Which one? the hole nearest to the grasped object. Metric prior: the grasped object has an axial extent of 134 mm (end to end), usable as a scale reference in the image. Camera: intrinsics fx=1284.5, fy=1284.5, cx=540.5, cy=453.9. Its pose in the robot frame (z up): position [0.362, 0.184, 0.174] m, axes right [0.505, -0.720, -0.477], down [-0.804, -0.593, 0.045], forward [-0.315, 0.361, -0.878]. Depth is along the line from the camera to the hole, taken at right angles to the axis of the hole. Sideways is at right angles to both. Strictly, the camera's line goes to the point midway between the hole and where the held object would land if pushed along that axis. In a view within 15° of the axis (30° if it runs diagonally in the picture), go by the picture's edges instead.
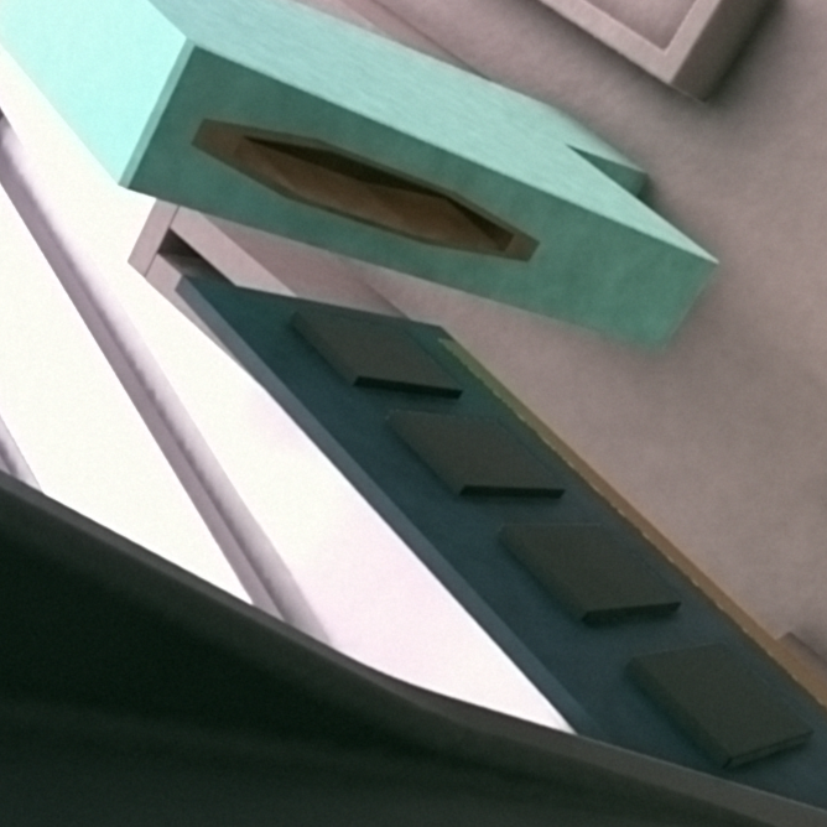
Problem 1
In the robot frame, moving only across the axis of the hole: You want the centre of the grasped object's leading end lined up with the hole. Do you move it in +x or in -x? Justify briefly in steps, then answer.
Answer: Move right ≈ 10.5 mm, along [0.93, -0.09, -0.36]
Move away from the camera ≈ -1.1 mm, along [-0.38, -0.23, -0.90]
x: 10.5 × 0.93 + -1.1 × -0.38 = 10.2 mm
=> +x
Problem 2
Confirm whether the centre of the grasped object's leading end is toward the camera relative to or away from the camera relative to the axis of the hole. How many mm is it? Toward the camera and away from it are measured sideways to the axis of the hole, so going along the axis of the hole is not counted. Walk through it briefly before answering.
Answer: Leading end at [321, 309], hole at [388, 199]
Gap along the axis ≈ 2.5 mm
Pushed straight in, it lands at [307, 294]
Its miss has a component of 9.5 px away from the camera
Scale that way ≈ 8.88 px/mm
Offset = 9.5 / 8.88 = 1.1 mm
=> Away, 1.1 mm
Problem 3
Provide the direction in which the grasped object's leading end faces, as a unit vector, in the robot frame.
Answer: [0.02, 0.99, -0.14]
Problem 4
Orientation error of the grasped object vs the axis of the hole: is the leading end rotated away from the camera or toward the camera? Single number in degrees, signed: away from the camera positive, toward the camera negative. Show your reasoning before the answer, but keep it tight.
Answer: Leading end at [321, 309]
50 mm back along its center line: [748, 732]
If it were straight, that would be at [710, 732]
The difference has a component of 32.2 px away from the camera
At about 5.69 px/mm, that's 32.2 / 5.69 = 5.7 mm
Its rear end leans asin(5.7 / 50) = 7° that way, so its leading end points toward the camera
=> -7
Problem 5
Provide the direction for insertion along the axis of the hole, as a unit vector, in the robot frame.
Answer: [0.00, 0.97, -0.25]
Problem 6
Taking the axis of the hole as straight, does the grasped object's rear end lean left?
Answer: No
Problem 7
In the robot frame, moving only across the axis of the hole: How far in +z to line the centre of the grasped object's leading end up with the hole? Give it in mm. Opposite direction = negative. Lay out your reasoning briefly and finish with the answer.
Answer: Move right ≈ 10.5 mm, along [0.93, -0.09, -0.36]
Move away from the camera ≈ -1.1 mm, along [-0.38, -0.23, -0.90]
z: 10.5 × -0.36 + -1.1 × -0.9 = -2.8 mm
=> -2.8
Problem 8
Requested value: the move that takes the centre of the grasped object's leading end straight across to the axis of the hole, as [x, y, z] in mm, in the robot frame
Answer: [10.1, -0.7, -2.8]
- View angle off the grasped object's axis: 50°
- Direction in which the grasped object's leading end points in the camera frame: [-0.64, -0.61, 0.47]
